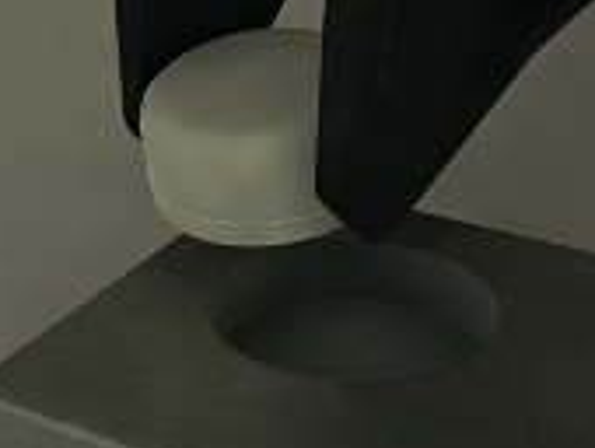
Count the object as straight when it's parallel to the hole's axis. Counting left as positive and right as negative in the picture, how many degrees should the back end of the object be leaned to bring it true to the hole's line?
-7°
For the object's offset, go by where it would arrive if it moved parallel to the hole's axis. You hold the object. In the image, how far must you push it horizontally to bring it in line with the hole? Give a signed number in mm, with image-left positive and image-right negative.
-7.8 mm
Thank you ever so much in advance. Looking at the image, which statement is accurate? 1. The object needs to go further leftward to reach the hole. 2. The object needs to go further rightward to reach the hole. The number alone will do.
2
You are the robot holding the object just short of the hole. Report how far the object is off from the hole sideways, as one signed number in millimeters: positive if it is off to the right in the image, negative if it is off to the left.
-7.8 mm
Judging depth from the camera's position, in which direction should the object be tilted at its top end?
Away from the camera's position
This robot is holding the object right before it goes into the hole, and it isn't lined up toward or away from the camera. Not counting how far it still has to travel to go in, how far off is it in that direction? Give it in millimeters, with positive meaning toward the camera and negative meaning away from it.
-18.8 mm
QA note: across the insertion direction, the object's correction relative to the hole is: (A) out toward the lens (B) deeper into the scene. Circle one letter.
A
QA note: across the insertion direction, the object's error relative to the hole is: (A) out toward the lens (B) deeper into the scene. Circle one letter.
B
